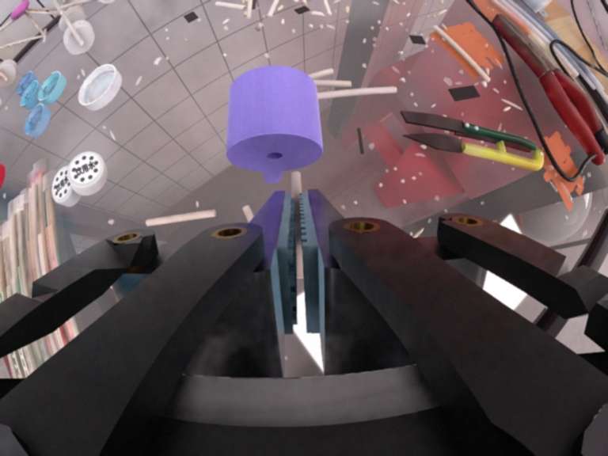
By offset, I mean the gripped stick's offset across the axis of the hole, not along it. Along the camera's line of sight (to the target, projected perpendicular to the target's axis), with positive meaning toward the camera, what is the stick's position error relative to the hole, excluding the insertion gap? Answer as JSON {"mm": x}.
{"mm": -2.8}

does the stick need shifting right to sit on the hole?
no
